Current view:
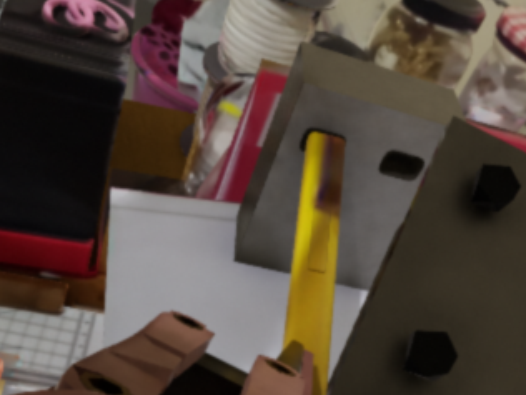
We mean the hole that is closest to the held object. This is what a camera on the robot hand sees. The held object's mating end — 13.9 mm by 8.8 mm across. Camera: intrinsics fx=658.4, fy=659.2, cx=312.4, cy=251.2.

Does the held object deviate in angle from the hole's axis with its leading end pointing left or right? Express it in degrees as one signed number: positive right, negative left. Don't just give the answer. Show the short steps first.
Leading end at (326, 139)
50 mm back along its center line: (315, 252)
If it were straight, that would be at (335, 230)
The difference has a component of 22.7 px left
At about 3.15 px/mm, that's 22.7 / 3.15 = 7.2 mm
Its rear end leans asin(7.2 / 50) = 8° that way, so its leading end points right
So: 8
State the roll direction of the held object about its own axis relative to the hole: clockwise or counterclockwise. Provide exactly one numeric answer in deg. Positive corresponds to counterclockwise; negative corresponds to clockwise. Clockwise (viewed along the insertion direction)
5
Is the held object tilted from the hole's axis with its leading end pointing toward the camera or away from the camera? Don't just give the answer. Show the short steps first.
Leading end at (326, 139)
50 mm back along its center line: (315, 252)
If it were straight, that would be at (335, 230)
The difference has a component of 23.2 px away from the camera
At about 2.3 px/mm, that's 23.2 / 2.3 = 10.1 mm
Its rear end leans asin(10.1 / 50) = 12° that way, so its leading end points toward the camera
So: toward
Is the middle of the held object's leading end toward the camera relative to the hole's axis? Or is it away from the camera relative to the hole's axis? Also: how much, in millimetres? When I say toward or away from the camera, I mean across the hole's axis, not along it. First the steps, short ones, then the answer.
Leading end at (326, 139), hole at (322, 144)
Gap along the axis ≈ 9.4 mm
Pushed straight in, it lands at (324, 124)
Its miss has a component of 18.9 px toward the camera
Scale that way ≈ 2.21 px/mm
Offset = 18.9 / 2.21 = 8.6 mm
So: toward, 8.6 mm
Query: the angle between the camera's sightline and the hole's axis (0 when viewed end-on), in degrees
35 degrees
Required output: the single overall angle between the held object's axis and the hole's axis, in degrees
14 degrees
